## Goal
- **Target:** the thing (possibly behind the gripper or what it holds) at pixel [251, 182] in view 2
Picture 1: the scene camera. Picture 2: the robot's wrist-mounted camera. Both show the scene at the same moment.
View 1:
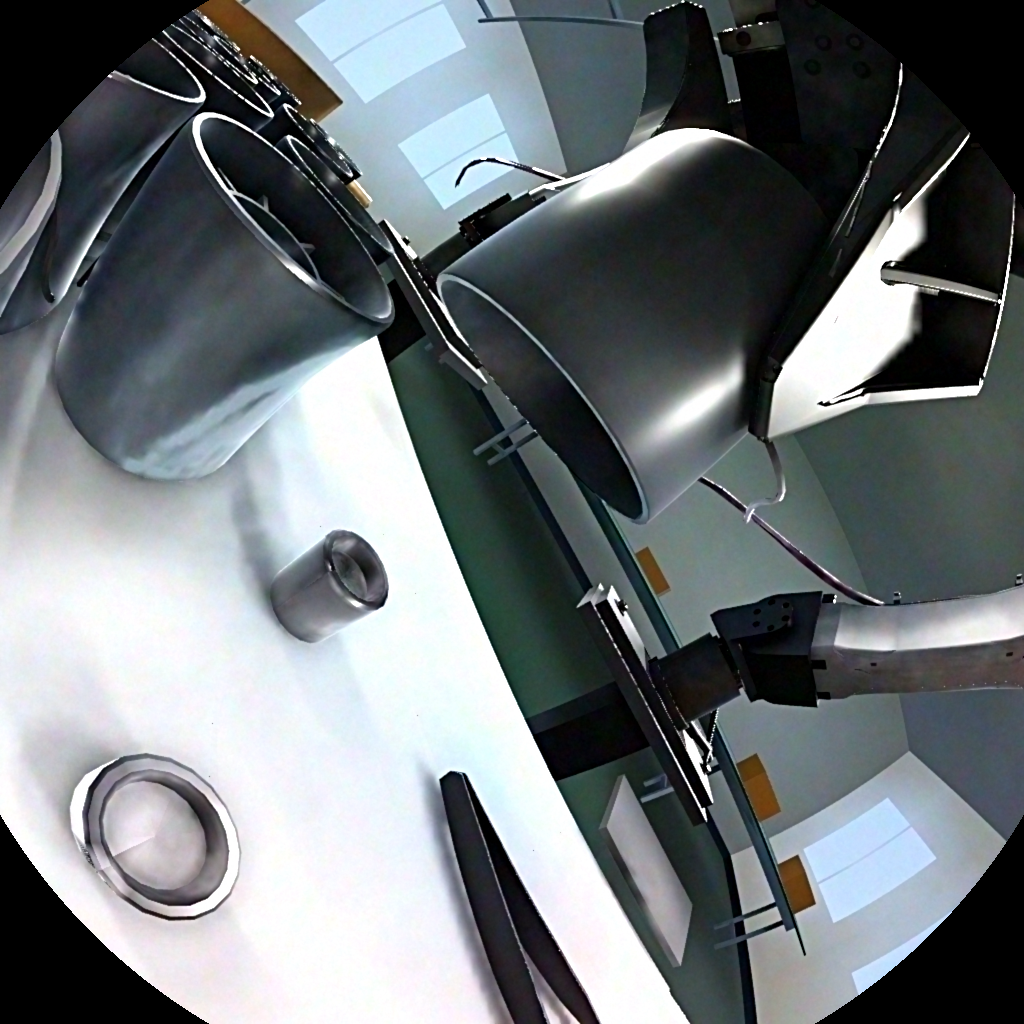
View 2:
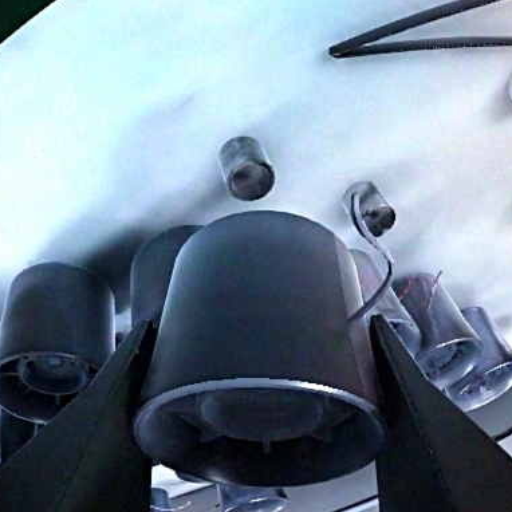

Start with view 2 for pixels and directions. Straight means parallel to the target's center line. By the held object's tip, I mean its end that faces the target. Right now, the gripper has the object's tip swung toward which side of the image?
Right

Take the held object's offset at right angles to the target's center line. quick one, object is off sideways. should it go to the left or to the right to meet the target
to the right

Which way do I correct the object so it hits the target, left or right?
right

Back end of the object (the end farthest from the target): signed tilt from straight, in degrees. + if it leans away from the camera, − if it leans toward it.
-4°

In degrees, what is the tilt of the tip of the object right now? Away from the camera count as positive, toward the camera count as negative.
+4°

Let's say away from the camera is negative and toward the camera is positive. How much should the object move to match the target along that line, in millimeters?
+3.7 mm

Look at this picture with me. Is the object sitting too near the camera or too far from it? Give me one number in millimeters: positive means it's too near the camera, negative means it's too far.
-3.7 mm
